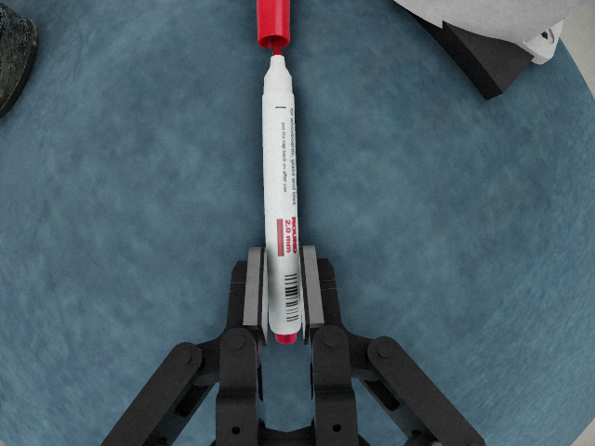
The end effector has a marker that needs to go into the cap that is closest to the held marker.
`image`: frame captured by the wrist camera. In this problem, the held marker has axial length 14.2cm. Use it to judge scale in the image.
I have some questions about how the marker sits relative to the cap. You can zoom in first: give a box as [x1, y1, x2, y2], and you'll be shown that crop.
[240, 20, 340, 120]
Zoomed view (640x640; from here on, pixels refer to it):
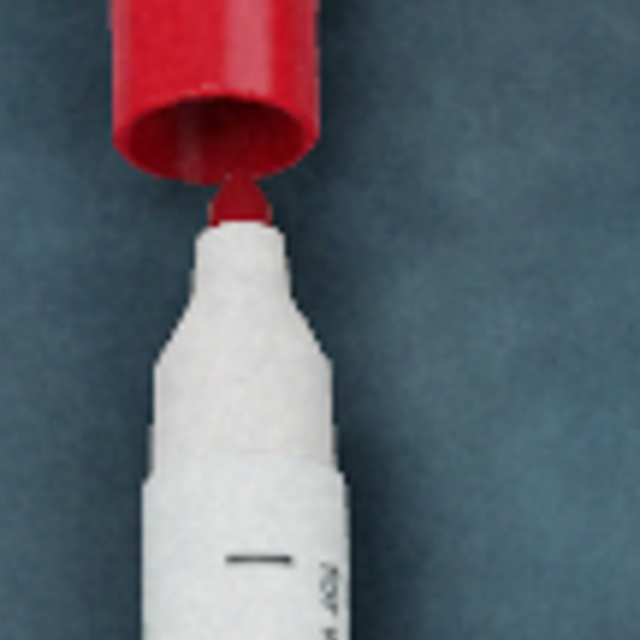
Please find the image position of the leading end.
x=239, y=174
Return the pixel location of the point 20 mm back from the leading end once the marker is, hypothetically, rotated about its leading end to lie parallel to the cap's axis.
x=245, y=411
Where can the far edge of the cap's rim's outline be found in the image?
x=217, y=179
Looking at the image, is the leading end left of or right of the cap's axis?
right
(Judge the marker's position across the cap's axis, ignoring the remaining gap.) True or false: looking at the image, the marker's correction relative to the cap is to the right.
False
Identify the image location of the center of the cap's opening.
x=215, y=140
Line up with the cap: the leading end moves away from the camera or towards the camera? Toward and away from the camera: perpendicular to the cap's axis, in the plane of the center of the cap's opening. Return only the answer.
towards
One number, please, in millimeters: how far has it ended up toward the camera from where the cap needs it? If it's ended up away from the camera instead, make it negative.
-1.5 mm
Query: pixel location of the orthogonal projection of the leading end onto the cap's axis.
x=216, y=166
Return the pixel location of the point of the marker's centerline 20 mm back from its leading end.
x=242, y=409
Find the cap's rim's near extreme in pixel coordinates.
x=214, y=97
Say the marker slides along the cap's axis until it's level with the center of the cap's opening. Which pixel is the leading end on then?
x=239, y=148
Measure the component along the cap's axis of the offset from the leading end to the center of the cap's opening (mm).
2.3
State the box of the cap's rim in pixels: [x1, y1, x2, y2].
[126, 97, 304, 179]
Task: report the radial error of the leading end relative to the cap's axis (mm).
2.3
